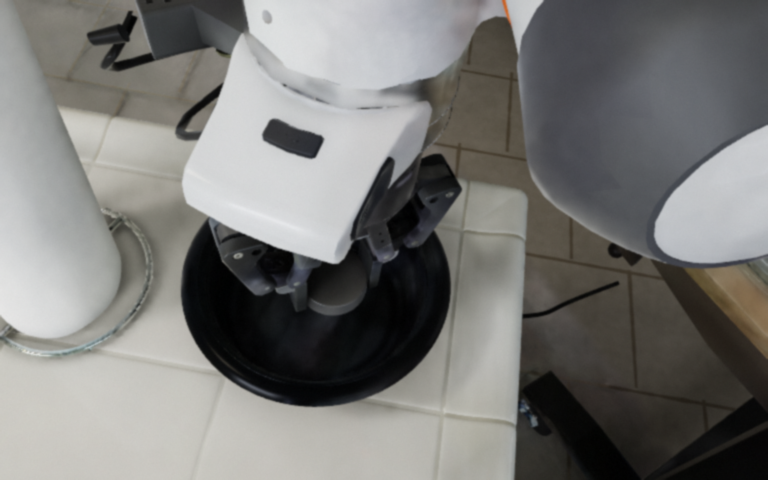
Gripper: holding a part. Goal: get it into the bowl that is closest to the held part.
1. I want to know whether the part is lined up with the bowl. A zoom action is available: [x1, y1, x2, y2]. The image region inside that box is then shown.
[110, 40, 550, 480]
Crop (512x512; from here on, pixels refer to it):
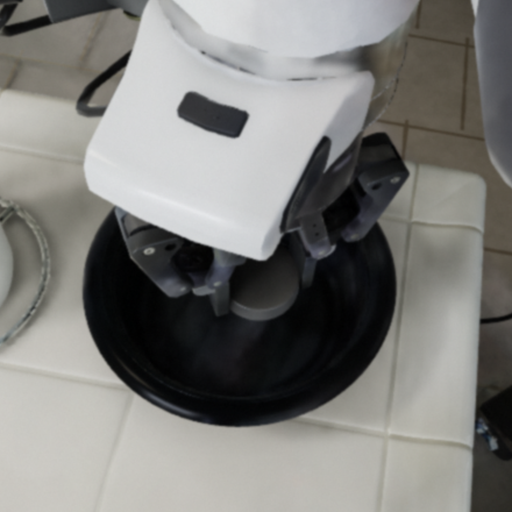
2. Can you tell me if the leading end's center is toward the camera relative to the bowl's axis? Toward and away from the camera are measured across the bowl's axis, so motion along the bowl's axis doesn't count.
yes
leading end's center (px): [258, 284]
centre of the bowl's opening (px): [241, 269]
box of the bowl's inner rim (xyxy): [105, 162, 373, 396]
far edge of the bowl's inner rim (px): [246, 161]
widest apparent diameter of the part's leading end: 79 px
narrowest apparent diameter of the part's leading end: 70 px
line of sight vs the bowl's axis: 28.7°
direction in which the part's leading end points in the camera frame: [-0.10, 0.52, 0.85]
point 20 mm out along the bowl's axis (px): [241, 251]
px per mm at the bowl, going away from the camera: 1.5
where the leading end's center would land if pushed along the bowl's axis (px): [258, 287]
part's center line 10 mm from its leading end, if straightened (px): [259, 276]
